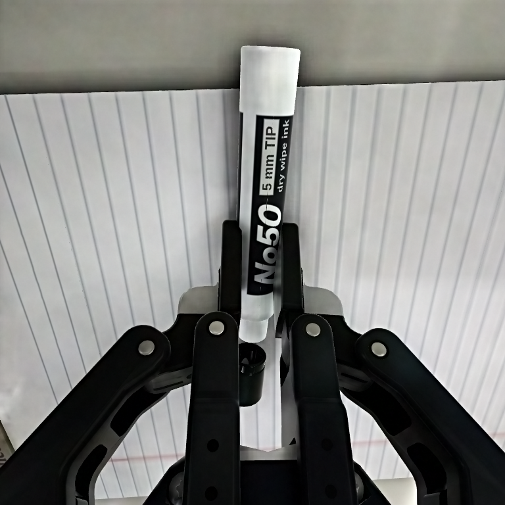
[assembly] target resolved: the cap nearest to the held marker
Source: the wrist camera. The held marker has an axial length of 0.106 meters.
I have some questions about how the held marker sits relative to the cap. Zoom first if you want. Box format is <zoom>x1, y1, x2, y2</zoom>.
<zoom>150, 230, 300, 380</zoom>
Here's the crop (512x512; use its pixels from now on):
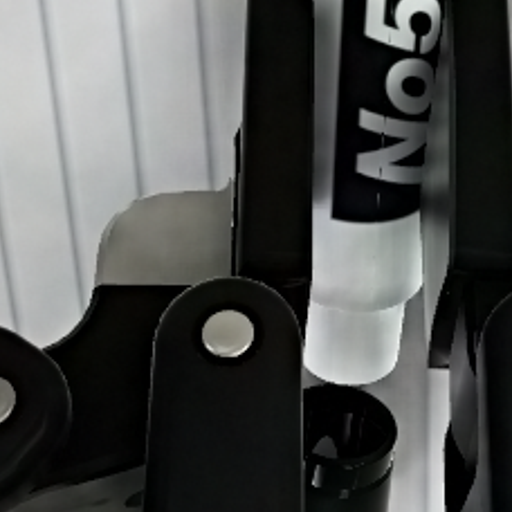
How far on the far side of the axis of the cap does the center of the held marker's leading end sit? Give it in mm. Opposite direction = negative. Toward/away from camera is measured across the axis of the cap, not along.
+0.4
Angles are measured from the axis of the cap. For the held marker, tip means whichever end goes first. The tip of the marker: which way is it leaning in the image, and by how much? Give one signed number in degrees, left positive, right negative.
-4°
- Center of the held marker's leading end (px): [348, 352]
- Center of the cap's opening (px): [337, 422]
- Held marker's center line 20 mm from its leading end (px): [357, 215]
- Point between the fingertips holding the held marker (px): [365, 27]
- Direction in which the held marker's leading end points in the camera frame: [-0.05, 0.89, 0.45]
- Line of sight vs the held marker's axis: 51°
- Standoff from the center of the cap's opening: 10.9 mm
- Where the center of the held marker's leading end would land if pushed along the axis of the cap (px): [338, 420]
